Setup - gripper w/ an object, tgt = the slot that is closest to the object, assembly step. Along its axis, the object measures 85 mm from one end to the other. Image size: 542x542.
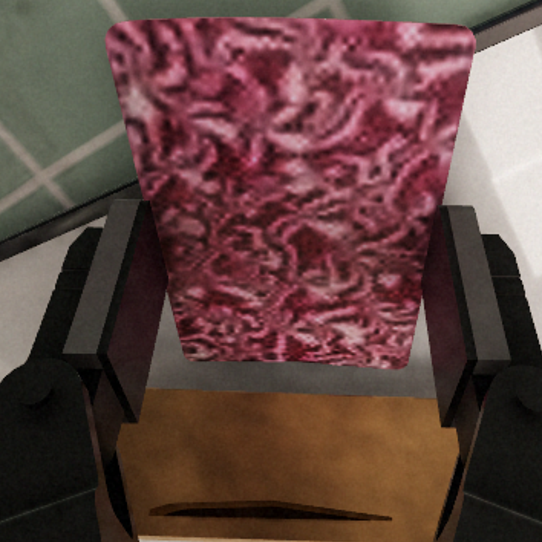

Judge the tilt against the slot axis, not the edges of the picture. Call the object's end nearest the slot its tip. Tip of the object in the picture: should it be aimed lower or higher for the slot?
higher
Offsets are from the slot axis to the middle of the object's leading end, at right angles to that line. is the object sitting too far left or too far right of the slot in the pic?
too far right
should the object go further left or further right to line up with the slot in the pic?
further left
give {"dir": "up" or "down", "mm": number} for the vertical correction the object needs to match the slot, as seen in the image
{"dir": "down", "mm": 34.6}
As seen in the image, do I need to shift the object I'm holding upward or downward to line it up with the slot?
downward
